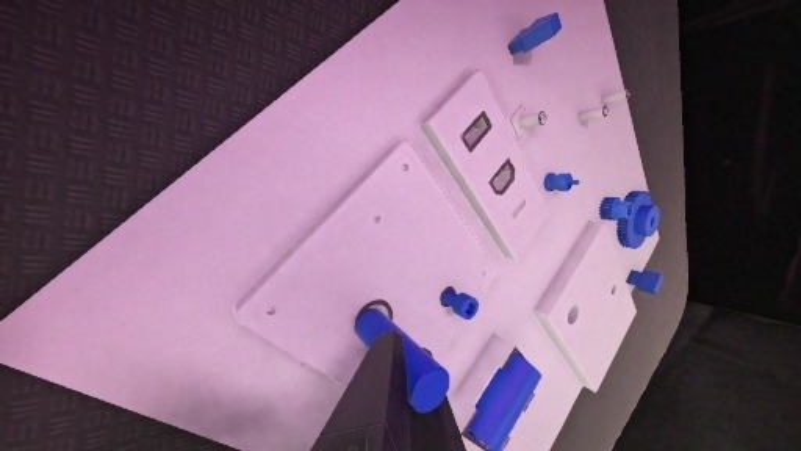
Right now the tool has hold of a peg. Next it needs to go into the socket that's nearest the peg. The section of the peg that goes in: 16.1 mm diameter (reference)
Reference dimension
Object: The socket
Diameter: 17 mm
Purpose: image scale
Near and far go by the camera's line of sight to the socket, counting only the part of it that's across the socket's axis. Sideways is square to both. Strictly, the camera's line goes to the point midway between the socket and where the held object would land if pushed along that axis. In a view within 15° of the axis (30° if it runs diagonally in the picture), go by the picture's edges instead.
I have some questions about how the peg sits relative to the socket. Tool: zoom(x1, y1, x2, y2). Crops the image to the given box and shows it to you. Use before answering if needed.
zoom(320, 260, 480, 420)
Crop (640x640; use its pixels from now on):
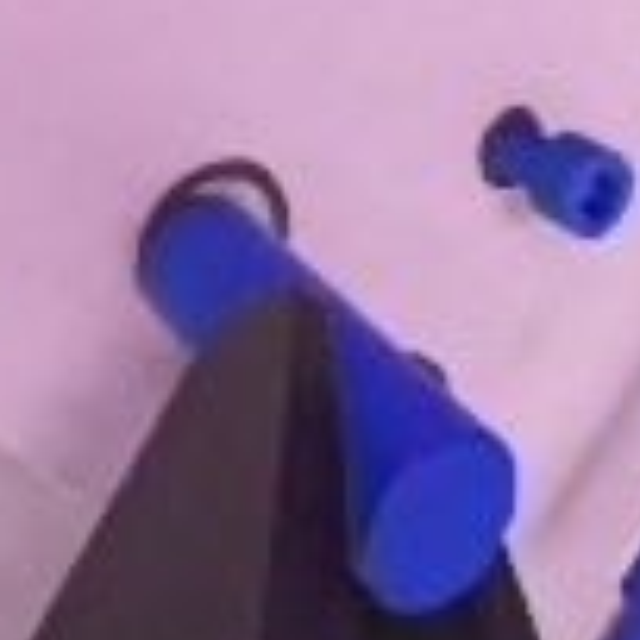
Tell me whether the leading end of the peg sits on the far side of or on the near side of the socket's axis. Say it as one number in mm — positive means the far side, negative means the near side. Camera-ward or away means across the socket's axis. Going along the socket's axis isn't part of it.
-5.9
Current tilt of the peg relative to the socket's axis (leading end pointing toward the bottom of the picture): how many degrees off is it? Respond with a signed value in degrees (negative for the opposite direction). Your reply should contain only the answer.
-1
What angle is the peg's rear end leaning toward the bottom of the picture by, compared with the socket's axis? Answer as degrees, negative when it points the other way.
1
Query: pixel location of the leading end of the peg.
[195, 254]
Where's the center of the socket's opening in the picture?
[216, 243]
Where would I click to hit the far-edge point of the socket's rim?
[253, 280]
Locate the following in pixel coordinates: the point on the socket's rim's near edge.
[177, 203]
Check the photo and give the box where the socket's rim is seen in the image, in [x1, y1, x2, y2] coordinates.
[154, 179, 274, 306]
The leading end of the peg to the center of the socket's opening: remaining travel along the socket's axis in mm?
6.2 mm
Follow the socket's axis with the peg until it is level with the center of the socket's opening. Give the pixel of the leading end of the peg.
[174, 233]
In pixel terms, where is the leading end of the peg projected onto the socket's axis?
[238, 264]
